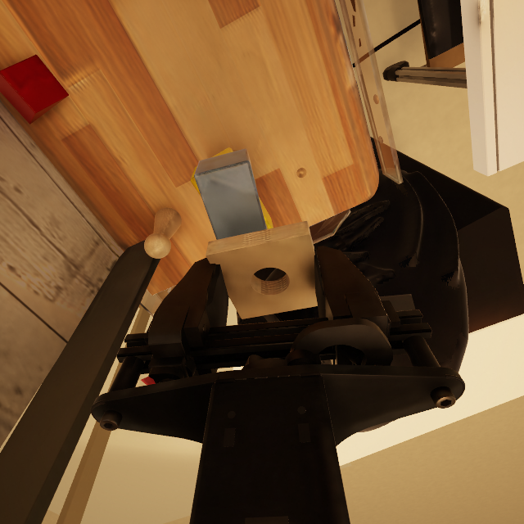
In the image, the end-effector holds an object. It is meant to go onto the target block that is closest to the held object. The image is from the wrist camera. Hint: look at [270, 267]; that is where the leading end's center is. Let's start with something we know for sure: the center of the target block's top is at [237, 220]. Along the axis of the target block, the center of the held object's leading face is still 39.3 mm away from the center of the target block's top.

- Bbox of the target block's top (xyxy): [192, 160, 274, 271]
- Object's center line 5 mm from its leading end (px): [270, 274]
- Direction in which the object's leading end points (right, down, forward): [0.00, -0.66, 0.75]
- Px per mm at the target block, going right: 1.8
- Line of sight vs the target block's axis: 24°
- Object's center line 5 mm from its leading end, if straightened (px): [271, 273]
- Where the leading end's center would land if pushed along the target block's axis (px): [263, 229]
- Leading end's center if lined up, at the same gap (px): [238, 257]

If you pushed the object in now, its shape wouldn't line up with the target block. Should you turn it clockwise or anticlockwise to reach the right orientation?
Turn it clockwise.

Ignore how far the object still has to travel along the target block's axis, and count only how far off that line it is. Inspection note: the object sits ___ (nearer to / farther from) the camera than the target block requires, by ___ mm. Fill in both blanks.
Farther from, 7.2 mm

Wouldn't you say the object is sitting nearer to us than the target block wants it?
No

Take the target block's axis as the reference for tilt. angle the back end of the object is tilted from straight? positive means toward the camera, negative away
-9°

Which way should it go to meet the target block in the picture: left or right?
Left

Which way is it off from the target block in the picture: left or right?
Right

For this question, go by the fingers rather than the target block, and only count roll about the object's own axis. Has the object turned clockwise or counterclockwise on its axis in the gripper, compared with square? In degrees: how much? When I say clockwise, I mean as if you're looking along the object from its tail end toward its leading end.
Counterclockwise, 10°

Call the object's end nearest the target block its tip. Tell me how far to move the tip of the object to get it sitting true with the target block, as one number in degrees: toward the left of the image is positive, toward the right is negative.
6°

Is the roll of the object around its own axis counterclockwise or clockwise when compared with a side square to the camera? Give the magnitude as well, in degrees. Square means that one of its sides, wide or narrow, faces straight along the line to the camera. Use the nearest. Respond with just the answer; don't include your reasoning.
Counterclockwise, 15°
